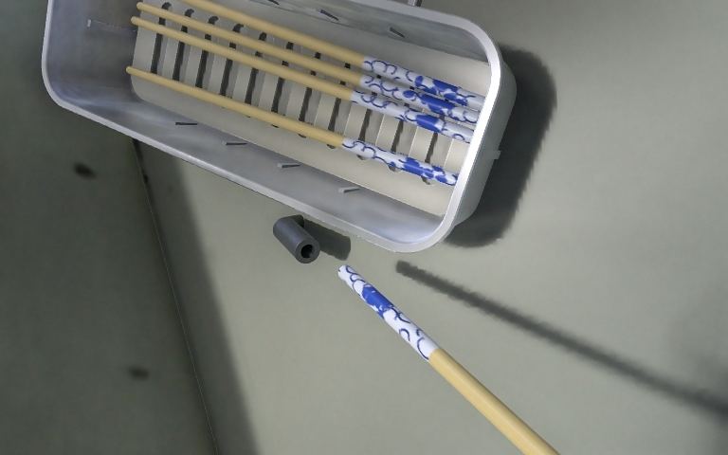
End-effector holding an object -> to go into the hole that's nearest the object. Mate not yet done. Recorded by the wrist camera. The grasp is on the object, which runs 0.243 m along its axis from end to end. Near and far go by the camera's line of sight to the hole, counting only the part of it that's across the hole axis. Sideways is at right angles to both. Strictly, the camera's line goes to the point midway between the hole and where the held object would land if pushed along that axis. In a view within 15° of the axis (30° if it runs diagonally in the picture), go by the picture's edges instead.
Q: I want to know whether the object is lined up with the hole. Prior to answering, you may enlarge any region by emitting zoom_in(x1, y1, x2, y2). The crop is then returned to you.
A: zoom_in(280, 210, 390, 320)
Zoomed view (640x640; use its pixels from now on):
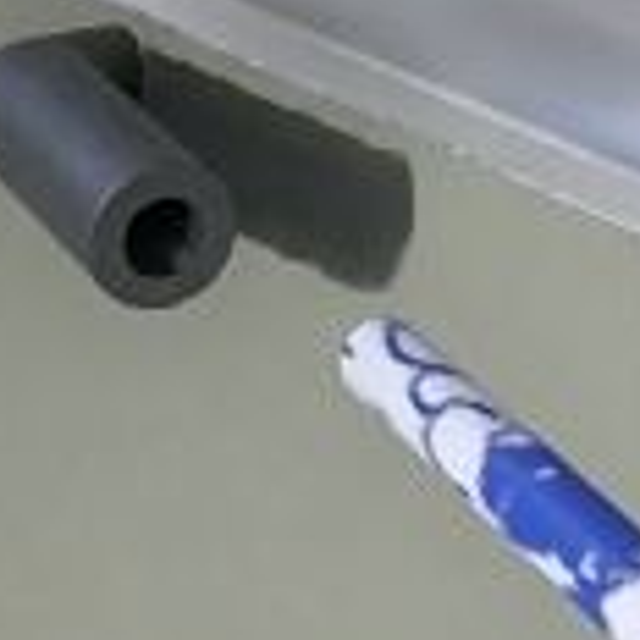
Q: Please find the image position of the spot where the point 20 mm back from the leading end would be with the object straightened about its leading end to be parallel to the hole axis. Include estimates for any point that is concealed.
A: (491, 458)
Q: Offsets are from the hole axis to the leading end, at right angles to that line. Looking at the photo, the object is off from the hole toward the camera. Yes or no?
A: No
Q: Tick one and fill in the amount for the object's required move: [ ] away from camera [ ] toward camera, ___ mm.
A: Toward camera, 1.6 mm
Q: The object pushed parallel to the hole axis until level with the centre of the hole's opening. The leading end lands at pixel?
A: (217, 205)
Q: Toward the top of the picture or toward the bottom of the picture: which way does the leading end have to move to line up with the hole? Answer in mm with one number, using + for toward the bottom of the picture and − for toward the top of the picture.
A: 5.4
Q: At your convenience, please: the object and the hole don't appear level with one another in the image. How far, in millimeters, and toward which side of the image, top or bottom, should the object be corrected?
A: Toward the bottom, 5.4 mm
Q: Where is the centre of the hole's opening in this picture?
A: (163, 238)
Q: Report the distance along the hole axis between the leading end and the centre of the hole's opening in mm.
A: 32.3 mm
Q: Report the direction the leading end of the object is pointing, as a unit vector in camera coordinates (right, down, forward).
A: [-0.47, -0.34, 0.81]
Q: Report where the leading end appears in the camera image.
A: (375, 351)
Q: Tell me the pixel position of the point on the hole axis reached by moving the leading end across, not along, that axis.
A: (317, 389)
